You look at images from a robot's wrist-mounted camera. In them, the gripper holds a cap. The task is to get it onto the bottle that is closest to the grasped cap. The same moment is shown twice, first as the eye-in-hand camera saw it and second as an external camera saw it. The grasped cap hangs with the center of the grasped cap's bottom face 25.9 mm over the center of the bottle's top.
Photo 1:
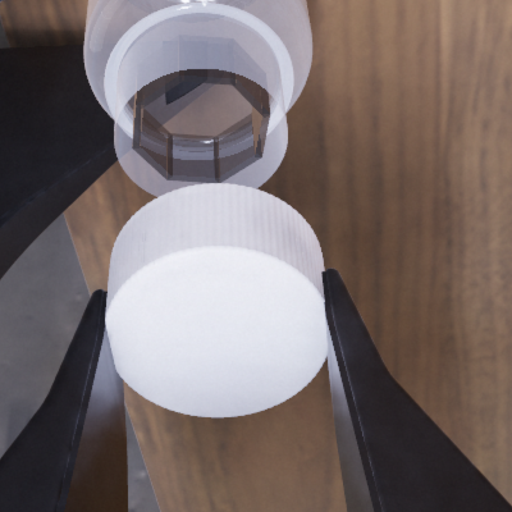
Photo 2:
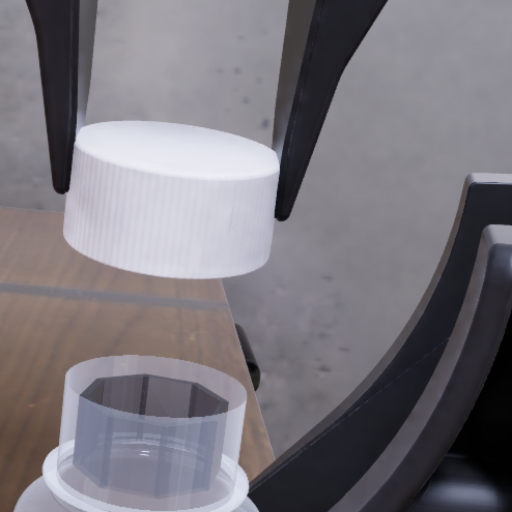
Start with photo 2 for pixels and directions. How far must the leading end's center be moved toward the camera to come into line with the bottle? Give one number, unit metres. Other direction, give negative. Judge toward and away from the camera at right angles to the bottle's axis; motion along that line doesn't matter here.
0.0104

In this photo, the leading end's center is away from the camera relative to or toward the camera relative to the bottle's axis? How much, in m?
0.0104 m away

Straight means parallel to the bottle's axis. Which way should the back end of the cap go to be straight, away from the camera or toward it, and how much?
Away from the camera, 7 degrees.

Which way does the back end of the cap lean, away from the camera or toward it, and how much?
Toward the camera, 7 degrees.
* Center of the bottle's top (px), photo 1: [200, 131]
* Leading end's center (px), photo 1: [216, 270]
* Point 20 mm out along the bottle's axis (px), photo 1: [204, 204]
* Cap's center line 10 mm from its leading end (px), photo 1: [216, 307]
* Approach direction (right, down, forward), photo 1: [0.01, -0.70, 0.72]
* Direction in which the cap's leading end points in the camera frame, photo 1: [0.04, -0.61, 0.79]
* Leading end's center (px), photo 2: [167, 242]
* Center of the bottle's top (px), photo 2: [154, 398]
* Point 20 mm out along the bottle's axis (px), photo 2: [166, 287]
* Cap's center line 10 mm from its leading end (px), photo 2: [173, 188]
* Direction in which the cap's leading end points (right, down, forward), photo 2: [-0.14, 0.94, 0.33]
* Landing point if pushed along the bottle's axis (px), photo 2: [152, 378]
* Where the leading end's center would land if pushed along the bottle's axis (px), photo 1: [210, 174]

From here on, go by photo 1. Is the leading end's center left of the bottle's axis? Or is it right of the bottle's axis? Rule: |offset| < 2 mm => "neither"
neither

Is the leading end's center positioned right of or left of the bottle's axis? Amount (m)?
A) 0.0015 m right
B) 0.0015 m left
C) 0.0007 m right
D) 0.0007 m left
A

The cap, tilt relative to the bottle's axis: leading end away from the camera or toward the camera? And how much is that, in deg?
7° away
